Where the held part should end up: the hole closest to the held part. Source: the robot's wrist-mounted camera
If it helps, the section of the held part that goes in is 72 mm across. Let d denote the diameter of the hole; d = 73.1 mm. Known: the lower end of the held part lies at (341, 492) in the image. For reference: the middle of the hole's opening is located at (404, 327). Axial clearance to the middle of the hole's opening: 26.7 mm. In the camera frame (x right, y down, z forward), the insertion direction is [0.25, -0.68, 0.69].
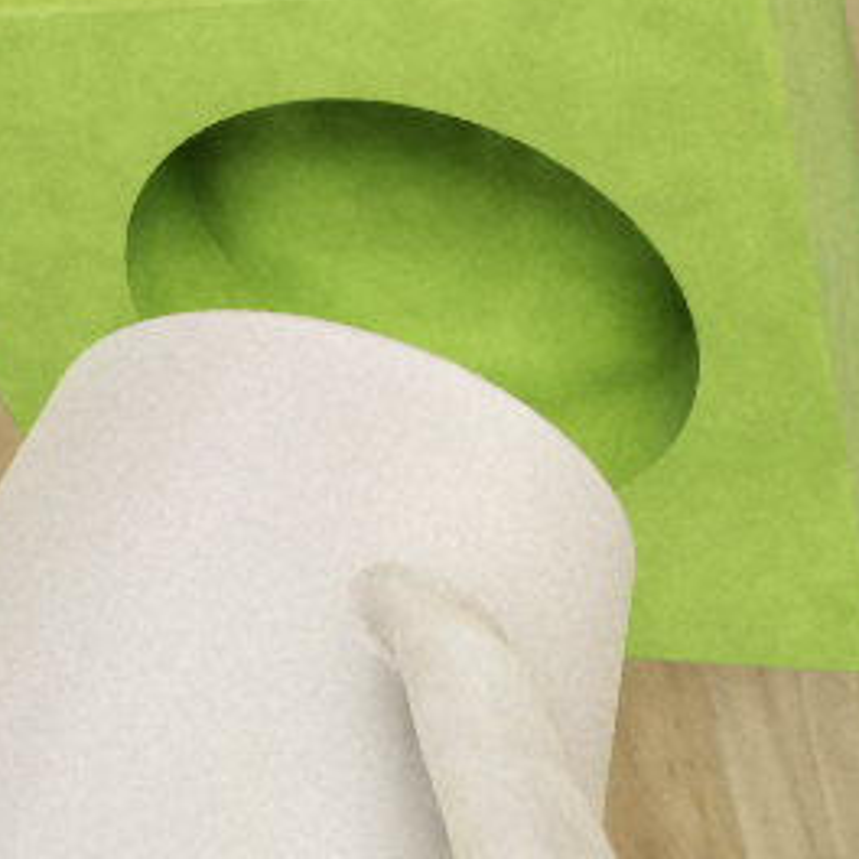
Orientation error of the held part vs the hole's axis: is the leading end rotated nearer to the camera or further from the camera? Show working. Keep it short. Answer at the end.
Leading end at (341, 492)
30 mm back along its center line: (260, 729)
If it were straight, that would be at (260, 714)
The difference has a component of 15.5 px further from the camera
At about 4.83 px/mm, that's 15.5 / 4.83 = 3.2 mm
Its tail end leans asin(3.2 / 30) = 6° that way, so its leading end points nearer to the camera
Answer: nearer
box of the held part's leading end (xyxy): [60, 303, 634, 649]
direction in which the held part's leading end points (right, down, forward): [0.26, -0.75, 0.61]
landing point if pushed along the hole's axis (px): (402, 326)
